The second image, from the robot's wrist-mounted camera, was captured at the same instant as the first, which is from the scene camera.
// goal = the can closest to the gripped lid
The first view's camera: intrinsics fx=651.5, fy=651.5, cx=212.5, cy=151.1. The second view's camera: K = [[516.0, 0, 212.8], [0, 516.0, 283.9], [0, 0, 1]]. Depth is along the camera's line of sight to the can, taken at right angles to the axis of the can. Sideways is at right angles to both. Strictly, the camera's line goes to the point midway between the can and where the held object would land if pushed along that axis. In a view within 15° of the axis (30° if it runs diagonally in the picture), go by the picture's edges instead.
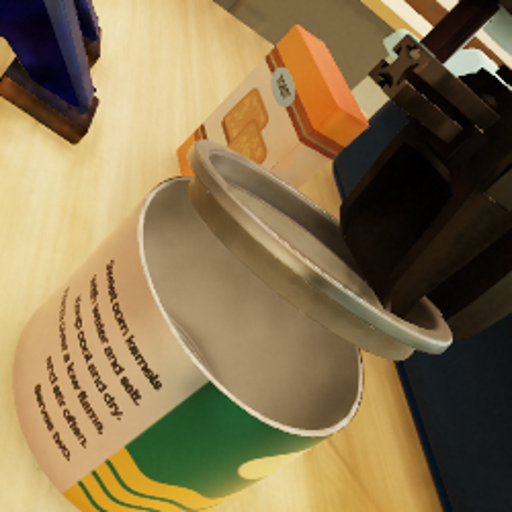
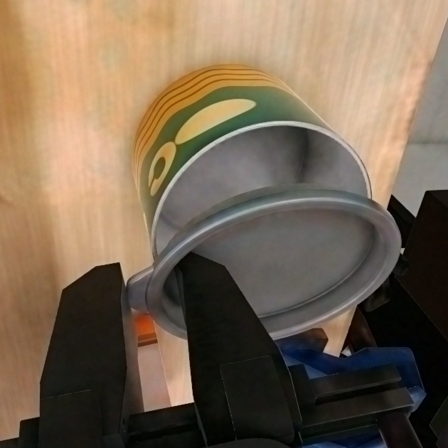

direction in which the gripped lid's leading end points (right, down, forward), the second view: [-0.19, -0.83, 0.52]
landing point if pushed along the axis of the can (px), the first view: [265, 288]
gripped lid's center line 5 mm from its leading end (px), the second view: [270, 274]
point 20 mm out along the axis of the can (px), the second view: [288, 274]
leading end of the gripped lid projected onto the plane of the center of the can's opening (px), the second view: [255, 238]
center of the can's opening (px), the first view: [258, 290]
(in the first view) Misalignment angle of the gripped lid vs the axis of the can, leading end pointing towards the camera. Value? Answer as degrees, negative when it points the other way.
14
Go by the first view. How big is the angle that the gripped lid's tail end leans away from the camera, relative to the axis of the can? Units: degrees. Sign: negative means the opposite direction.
14
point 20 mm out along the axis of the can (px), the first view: [322, 237]
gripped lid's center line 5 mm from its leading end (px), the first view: [310, 245]
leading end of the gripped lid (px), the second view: [266, 258]
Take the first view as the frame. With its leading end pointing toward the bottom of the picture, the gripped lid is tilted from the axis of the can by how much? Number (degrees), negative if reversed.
12
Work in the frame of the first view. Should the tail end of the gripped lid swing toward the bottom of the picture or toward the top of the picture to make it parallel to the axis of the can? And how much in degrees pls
down, 12°
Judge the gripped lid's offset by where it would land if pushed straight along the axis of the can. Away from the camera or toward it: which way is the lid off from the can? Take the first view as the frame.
away
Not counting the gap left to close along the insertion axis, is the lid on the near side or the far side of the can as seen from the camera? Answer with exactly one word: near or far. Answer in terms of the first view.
far
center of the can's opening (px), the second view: [264, 232]
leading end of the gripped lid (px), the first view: [296, 263]
